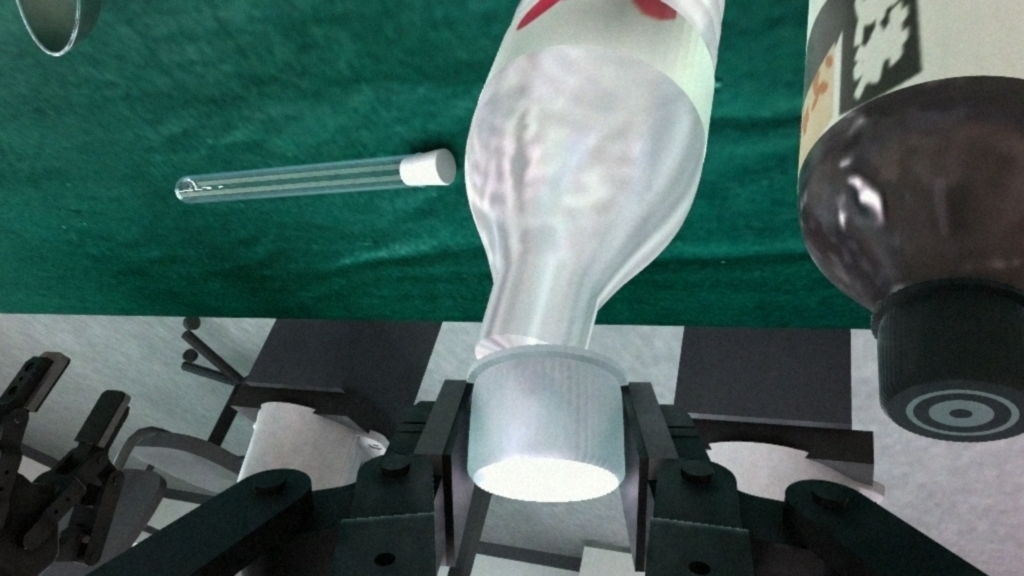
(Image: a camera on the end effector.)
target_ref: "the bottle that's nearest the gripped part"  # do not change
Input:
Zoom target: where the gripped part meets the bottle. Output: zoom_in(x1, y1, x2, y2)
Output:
zoom_in(400, 240, 710, 550)
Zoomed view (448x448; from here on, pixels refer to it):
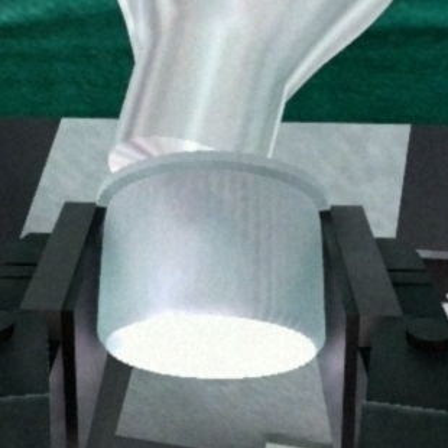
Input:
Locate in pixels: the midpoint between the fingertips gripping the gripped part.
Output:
(212, 280)
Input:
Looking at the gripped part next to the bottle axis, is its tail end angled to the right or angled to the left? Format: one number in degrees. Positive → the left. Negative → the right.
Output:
-12
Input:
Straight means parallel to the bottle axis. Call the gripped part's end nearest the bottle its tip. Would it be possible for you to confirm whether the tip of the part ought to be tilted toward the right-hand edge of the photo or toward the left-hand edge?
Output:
It ought to be tilted toward the right-hand edge.
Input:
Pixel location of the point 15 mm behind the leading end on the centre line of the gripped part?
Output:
(211, 300)
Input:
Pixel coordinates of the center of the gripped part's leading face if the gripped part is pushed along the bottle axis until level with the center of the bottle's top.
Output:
(224, 155)
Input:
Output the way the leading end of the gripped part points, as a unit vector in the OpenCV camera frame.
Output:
[0.04, -0.85, 0.53]
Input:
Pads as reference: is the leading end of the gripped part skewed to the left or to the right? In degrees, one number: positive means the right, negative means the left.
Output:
0
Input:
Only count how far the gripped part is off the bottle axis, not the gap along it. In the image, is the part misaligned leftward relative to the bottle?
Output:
No
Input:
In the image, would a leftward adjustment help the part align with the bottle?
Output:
Yes
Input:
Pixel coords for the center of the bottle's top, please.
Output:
(184, 180)
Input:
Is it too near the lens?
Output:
Yes
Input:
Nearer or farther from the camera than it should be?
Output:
nearer
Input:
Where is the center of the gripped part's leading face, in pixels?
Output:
(212, 203)
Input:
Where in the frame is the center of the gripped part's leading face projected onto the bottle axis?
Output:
(171, 226)
